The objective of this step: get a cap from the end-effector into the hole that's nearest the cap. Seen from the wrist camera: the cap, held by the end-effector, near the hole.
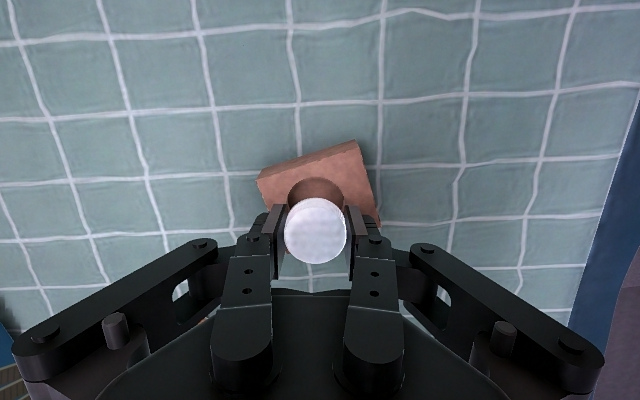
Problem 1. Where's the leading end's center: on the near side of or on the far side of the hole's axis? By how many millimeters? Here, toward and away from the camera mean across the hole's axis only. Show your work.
Leading end at (315, 225), hole at (315, 204)
Gap along the axis ≈ 16.4 mm
Pushed straight in, it lands at (315, 212)
Its miss has a component of 7.4 px to the far side
Scale that way ≈ 1.64 px/mm
Offset = 7.4 / 1.64 = 4.5 mm
So: 4.5 mm to the far side
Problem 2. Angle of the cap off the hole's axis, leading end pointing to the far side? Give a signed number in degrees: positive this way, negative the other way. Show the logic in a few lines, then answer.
Leading end at (315, 225)
10 mm back along its center line: (315, 233)
If it were straight, that would be at (315, 234)
The difference has a component of 0.6 px to the near side
At about 1.84 px/mm, that's 0.6 / 1.84 = 0.3 mm
Its rear end leans asin(0.3 / 10) = 2° that way, so its leading end points to the far side
So: 2
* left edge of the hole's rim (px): (286, 204)
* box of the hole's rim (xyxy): [286, 177, 344, 230]
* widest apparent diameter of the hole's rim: 58 px
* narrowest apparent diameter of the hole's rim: 54 px
